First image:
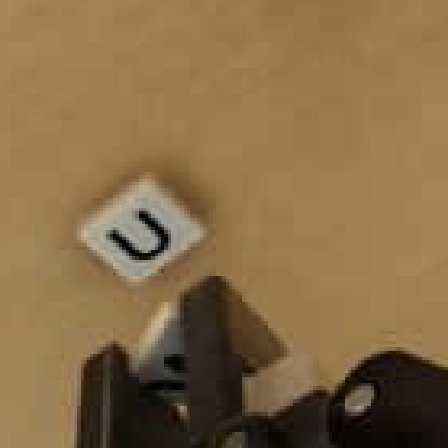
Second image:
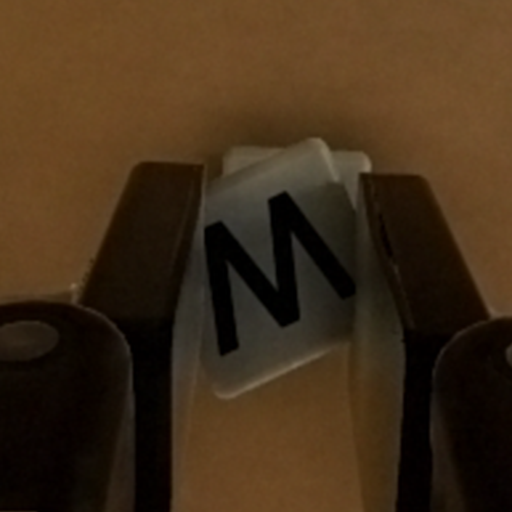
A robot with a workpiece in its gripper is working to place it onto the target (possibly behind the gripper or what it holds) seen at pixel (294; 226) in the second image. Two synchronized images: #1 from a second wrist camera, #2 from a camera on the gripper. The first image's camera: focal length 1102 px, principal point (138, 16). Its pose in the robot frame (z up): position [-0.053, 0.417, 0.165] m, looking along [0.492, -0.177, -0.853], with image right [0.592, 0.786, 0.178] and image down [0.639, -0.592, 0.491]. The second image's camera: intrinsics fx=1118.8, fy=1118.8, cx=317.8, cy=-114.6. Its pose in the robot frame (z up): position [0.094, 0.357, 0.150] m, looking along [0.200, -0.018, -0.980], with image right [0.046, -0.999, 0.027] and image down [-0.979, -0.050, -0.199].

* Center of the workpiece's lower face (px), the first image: (187, 347)
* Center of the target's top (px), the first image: (144, 236)
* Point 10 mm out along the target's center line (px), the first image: (154, 272)
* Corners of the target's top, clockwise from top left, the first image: (76, 237), (154, 180), (210, 235), (135, 288)
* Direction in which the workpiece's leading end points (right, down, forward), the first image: [-0.17, -0.51, 0.84]
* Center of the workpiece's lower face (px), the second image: (271, 261)
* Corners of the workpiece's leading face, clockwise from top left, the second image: (146, 210), (320, 132), (396, 312), (218, 397)
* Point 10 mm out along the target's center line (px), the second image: (294, 234)
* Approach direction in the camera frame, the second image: [-0.03, 0.20, 0.98]
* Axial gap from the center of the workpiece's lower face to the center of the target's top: 30.8 mm
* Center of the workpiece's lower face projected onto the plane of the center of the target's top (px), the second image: (274, 229)
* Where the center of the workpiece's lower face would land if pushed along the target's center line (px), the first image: (153, 228)
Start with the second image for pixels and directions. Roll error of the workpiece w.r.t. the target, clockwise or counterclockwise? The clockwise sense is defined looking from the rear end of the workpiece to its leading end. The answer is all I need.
Counterclockwise
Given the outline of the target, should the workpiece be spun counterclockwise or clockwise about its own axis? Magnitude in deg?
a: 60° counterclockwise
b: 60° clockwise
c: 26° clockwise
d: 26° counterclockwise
c
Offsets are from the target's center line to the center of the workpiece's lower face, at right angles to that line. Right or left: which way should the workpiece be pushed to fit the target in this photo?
It should be pushed to the right.
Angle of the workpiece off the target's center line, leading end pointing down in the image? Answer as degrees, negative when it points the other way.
1
